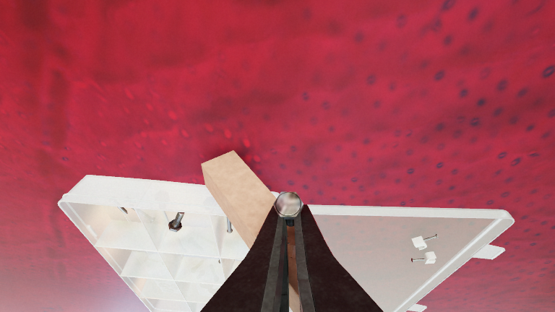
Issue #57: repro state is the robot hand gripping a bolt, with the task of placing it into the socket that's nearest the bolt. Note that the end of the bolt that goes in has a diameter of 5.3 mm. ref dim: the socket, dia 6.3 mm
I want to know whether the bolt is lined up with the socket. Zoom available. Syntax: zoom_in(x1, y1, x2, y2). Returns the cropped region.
zoom_in(240, 140, 370, 270)
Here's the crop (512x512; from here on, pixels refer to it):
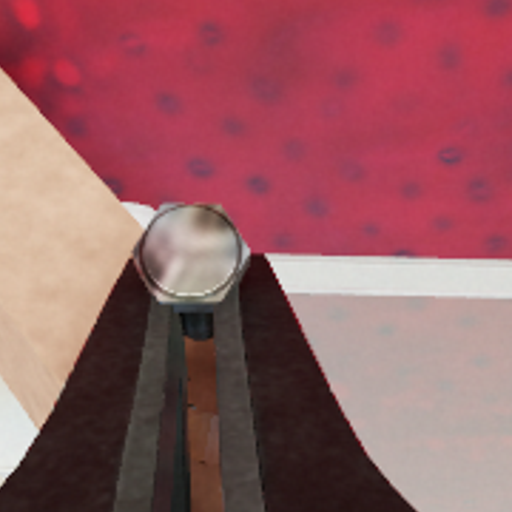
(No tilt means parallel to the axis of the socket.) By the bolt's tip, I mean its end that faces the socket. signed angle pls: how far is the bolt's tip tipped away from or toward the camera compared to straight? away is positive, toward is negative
+15.5°
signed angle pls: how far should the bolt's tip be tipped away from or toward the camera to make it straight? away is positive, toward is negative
-15.5°
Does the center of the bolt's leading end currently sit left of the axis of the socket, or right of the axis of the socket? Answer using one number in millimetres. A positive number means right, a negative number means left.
-3.2
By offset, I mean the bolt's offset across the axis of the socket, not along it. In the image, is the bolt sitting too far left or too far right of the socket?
Left
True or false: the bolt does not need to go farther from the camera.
True
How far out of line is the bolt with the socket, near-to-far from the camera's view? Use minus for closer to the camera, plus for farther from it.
+5.5 mm
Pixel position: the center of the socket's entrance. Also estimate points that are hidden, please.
[207, 438]
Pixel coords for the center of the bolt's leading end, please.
[200, 320]
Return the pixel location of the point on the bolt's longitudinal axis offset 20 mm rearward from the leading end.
[190, 251]
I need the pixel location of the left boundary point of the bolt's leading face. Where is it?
[176, 316]
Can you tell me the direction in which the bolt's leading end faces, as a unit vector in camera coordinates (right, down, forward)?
[0.09, 0.54, 0.84]
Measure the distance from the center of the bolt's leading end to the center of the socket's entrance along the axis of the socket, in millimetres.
14.9 mm
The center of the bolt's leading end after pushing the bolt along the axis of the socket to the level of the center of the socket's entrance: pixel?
[188, 389]
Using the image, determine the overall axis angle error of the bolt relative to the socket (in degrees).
16.4°
